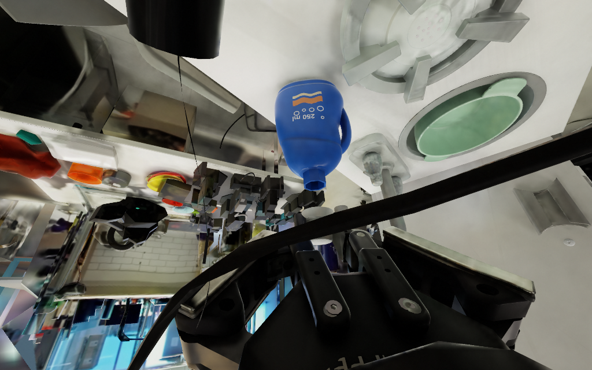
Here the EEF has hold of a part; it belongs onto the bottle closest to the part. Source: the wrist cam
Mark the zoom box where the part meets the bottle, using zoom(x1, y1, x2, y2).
zoom(270, 160, 370, 260)
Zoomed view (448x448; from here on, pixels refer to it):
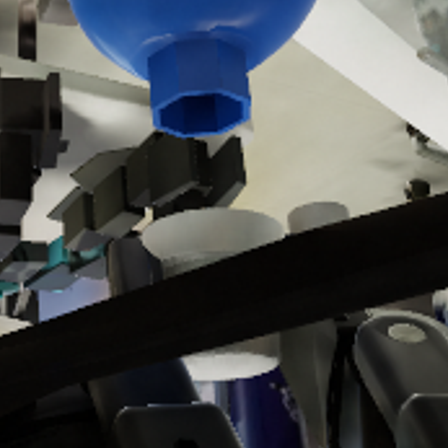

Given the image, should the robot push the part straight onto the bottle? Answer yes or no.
No. Shift the part 0.2 cm away from the camera. Then push it straight on.

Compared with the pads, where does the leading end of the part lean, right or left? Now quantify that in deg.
Right, 1°
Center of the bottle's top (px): (201, 114)
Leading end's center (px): (212, 232)
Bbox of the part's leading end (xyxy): [141, 205, 283, 256]
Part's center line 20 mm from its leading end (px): (222, 346)
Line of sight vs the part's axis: 70°
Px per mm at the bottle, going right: 5.3
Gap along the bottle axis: 2.5 cm
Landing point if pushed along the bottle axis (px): (199, 109)
